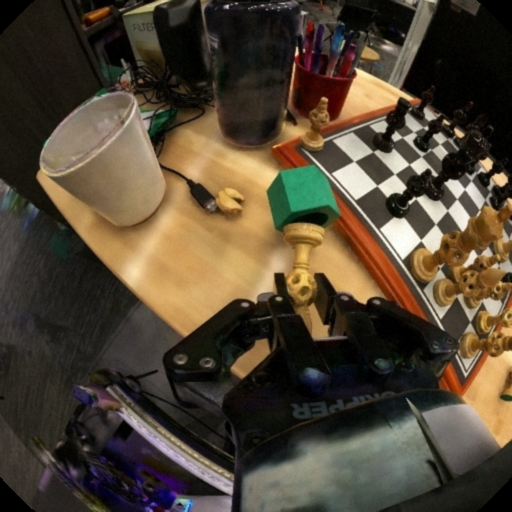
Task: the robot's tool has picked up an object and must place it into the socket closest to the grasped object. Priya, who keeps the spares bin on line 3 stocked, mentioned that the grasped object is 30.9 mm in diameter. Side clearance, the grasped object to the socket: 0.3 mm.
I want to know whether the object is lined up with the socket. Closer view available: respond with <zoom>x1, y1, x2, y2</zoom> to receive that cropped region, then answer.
<zoom>230, 180, 410, 360</zoom>
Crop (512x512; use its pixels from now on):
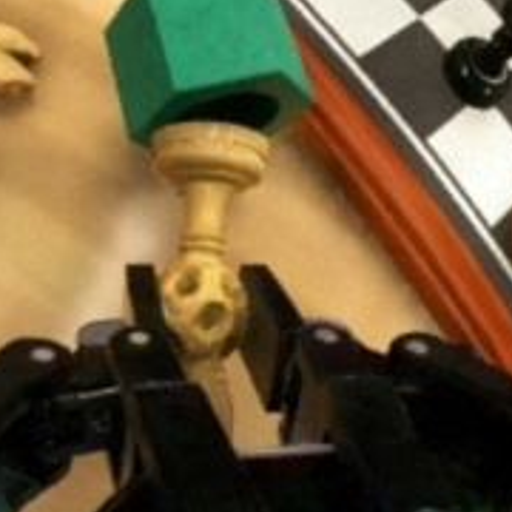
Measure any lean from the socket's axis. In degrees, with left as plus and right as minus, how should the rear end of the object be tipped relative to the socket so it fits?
-17°
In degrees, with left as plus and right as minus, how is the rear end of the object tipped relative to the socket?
+17°
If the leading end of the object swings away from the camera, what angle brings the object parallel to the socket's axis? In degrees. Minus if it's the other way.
1
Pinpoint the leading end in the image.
(210, 142)
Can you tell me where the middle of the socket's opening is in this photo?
(224, 121)
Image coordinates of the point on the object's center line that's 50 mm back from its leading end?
(196, 333)
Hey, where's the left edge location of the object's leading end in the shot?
(152, 141)
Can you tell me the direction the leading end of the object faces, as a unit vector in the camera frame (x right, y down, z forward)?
[0.11, -0.97, 0.20]
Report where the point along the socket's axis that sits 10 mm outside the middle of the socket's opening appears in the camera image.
(233, 155)
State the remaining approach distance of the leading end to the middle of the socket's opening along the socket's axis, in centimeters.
0.5 cm
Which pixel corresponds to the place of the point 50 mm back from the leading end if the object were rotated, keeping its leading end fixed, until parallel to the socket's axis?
(255, 328)
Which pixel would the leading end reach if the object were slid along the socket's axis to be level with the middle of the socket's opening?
(205, 125)
